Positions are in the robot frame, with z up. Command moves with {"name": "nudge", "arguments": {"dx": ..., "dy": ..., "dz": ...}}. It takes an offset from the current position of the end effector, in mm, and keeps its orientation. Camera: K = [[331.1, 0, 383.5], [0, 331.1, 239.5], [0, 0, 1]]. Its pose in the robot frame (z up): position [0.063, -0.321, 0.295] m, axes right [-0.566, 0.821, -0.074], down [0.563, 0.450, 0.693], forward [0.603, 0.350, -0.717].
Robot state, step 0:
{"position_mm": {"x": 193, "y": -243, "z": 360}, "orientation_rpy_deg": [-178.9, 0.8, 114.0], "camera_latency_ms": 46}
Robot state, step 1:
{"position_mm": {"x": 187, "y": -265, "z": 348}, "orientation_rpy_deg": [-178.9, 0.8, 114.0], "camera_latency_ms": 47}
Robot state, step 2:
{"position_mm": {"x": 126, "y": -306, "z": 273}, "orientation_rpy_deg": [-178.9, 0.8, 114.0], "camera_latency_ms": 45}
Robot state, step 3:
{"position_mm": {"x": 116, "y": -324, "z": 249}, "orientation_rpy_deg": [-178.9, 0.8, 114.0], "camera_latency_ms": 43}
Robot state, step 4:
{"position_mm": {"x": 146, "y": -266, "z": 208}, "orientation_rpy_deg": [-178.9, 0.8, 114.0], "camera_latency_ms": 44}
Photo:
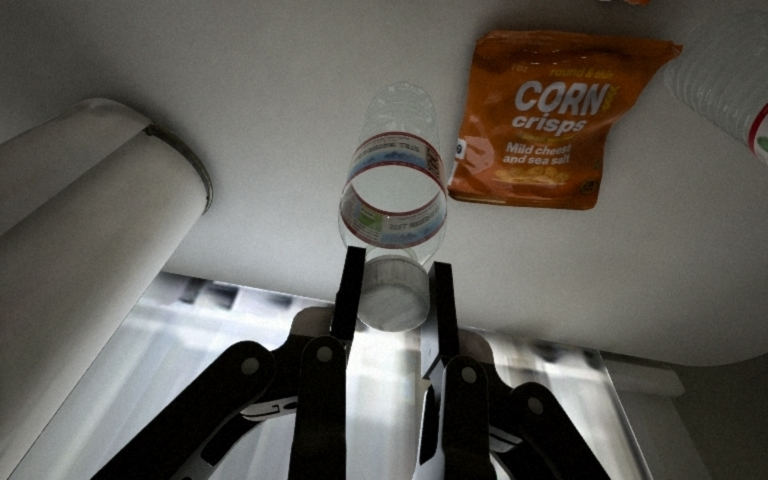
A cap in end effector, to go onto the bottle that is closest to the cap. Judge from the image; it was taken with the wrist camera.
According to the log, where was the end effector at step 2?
{"x": 126, "y": -306, "z": 273}
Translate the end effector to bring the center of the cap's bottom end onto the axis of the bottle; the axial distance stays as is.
{"name": "nudge", "arguments": {"dx": 21, "dy": 10, "dz": 0}}
